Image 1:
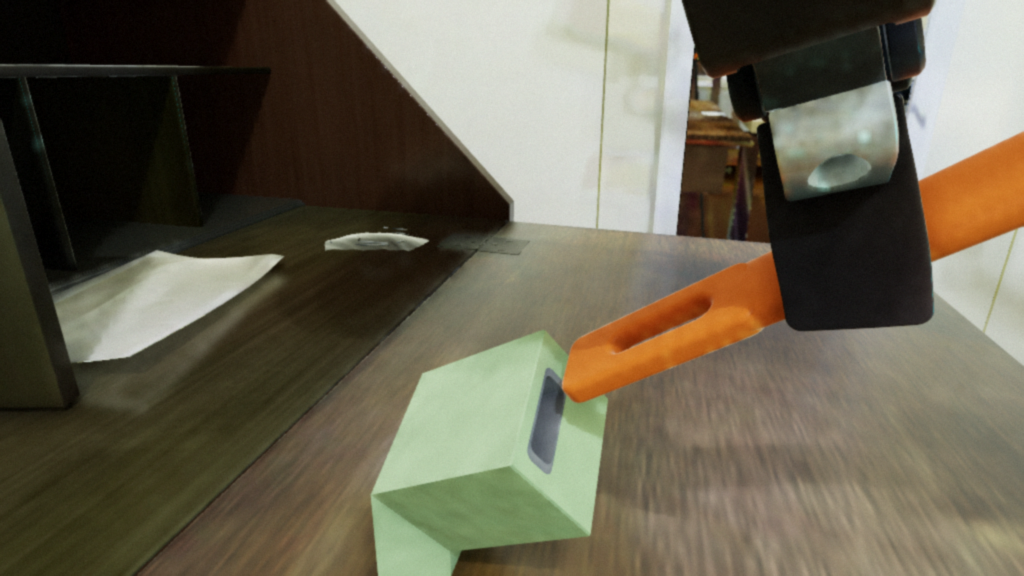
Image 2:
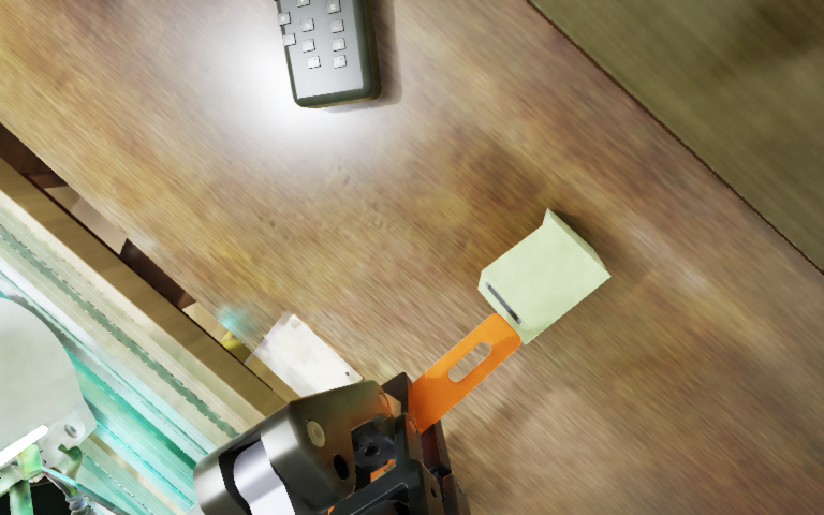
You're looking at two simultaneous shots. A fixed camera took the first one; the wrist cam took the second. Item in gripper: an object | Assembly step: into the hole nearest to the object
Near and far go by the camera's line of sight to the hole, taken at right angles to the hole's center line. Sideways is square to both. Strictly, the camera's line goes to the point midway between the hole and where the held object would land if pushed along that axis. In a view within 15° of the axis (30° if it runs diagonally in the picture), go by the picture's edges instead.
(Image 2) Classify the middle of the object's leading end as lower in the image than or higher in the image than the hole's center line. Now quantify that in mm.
lower, 11.1 mm
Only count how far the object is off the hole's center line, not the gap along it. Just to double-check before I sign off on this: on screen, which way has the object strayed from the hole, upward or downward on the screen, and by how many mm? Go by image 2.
Downward, 11.1 mm
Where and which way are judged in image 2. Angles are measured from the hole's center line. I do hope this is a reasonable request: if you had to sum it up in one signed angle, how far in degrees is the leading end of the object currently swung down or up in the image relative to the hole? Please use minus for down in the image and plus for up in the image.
+4°
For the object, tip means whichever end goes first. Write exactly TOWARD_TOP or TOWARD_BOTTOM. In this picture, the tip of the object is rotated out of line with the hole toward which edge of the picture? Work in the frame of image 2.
TOWARD_TOP
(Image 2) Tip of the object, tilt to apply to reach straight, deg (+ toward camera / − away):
5°
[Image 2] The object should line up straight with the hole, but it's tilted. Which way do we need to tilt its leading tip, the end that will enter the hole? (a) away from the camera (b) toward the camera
b
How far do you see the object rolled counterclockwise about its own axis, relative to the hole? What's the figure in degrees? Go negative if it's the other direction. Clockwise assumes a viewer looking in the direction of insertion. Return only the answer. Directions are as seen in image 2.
-6
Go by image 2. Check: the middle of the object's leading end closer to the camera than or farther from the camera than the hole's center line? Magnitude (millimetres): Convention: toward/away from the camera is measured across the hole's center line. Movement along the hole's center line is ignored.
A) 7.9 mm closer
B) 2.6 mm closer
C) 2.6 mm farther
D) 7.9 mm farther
B
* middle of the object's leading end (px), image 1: x=570, y=373
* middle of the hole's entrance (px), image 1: x=548, y=418
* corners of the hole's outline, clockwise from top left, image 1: x=547, y=372, x=564, y=391, x=549, y=467, x=529, y=449
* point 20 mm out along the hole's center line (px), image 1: x=619, y=400
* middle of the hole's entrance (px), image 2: x=502, y=302
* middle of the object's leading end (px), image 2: x=509, y=326
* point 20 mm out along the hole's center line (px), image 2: x=472, y=325
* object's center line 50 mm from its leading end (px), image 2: x=434, y=393
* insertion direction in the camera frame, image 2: [0.80, -0.58, 0.14]
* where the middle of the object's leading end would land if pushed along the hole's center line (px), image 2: x=518, y=319
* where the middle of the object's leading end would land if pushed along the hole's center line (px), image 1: x=552, y=378
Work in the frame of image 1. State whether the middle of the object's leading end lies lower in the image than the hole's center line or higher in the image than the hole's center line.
higher
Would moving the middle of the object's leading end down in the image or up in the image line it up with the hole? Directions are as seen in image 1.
down
